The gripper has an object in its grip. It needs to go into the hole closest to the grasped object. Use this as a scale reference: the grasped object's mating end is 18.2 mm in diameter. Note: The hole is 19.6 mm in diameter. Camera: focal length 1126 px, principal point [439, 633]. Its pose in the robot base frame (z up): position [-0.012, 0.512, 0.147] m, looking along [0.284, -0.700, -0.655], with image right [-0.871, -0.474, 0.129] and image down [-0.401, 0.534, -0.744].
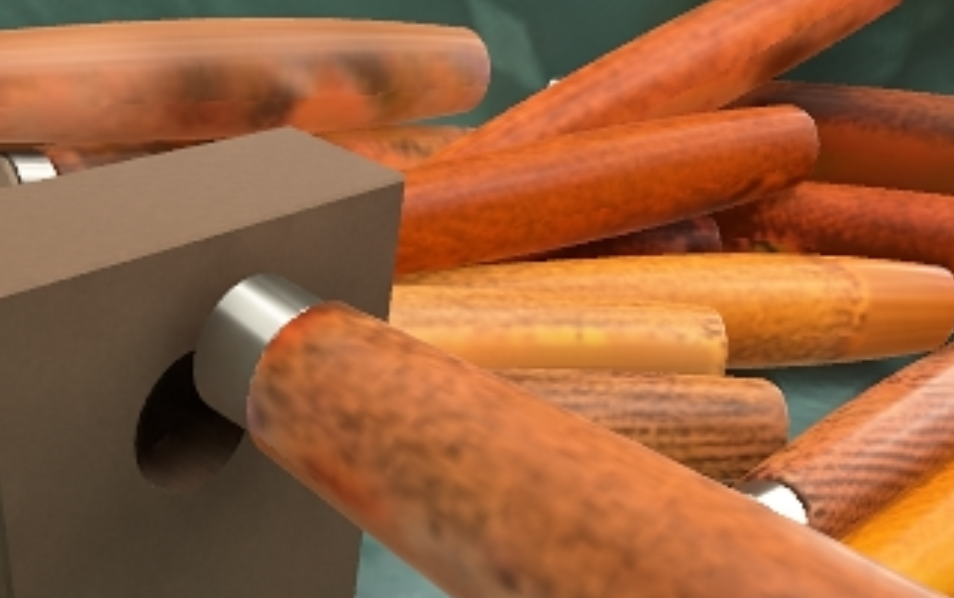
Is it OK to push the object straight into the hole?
Not yet. Swing the object's tail end 3.1 degrees up in the image and 2.5 degrees closer to the camera, pivoting on its leading end. Shift the object 11.3 mm down in the image and 2.5 mm farther from the camera. Then guide it straight in.

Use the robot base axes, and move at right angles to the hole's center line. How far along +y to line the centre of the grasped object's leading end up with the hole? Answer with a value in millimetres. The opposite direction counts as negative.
5.1

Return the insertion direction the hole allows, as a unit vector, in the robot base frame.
[0.99, -0.16, 0.00]

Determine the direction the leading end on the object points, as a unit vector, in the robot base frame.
[0.98, -0.16, 0.07]

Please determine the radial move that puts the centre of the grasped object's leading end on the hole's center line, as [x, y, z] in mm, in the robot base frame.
[0.8, 5.1, -10.3]

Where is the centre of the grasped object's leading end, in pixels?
[238, 337]

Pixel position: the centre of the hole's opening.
[196, 421]

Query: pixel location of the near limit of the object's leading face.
[198, 312]

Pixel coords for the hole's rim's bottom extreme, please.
[160, 491]

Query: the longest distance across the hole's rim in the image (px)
159 px

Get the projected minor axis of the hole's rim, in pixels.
103 px

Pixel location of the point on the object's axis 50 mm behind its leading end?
[577, 548]

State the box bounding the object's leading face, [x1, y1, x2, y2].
[184, 269, 288, 402]

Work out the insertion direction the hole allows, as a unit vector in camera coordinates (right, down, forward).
[-0.78, -0.48, 0.39]

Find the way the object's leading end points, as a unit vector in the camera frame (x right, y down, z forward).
[-0.77, -0.53, 0.35]

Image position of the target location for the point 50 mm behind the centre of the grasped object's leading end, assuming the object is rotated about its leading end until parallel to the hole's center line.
[586, 521]

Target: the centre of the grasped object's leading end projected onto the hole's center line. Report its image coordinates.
[206, 427]

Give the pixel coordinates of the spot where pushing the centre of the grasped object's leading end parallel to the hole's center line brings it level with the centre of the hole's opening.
[227, 332]
